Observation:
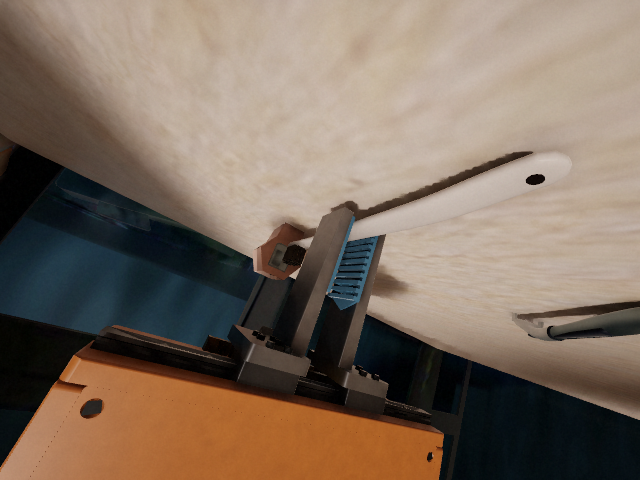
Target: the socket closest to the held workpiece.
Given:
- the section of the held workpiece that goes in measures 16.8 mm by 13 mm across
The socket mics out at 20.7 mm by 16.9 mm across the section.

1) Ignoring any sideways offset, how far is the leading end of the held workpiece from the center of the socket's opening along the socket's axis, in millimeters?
Hard to tell from this far: probably 13 to 36 mm. A closer look would settle it.
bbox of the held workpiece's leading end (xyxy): [282, 245, 295, 265]
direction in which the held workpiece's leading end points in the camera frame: [-0.51, 0.16, 0.84]
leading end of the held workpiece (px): (289, 255)
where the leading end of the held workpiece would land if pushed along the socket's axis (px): (283, 256)
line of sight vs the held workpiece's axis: 24.4°

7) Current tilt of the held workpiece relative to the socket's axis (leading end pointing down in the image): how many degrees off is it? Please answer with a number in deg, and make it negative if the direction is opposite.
1.1
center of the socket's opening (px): (281, 257)

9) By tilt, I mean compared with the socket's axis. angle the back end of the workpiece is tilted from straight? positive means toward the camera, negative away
-7.0°

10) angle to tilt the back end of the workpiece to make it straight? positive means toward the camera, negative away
+7.0°
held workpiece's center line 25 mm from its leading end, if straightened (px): (299, 253)
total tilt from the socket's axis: 7.1°
